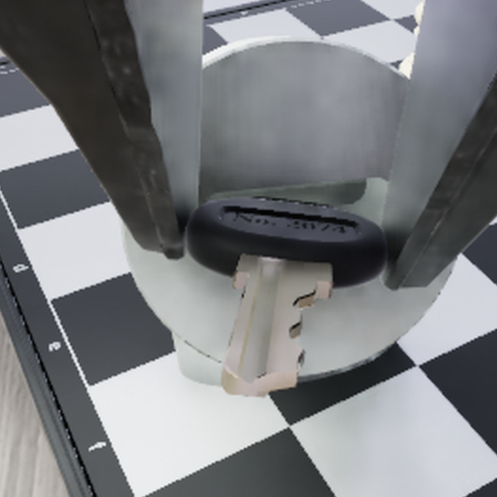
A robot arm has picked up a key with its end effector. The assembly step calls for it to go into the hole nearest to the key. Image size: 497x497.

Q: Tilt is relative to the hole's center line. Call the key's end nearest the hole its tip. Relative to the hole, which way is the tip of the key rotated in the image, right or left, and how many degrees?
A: Right, 7 degrees
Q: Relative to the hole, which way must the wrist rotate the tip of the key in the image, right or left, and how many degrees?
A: Left, 7 degrees
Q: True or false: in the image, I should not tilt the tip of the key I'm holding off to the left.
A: False
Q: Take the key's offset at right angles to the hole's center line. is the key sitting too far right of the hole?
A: no
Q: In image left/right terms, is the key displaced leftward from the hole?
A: Yes
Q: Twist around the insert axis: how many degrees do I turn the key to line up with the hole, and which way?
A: 11°, counterclockwise
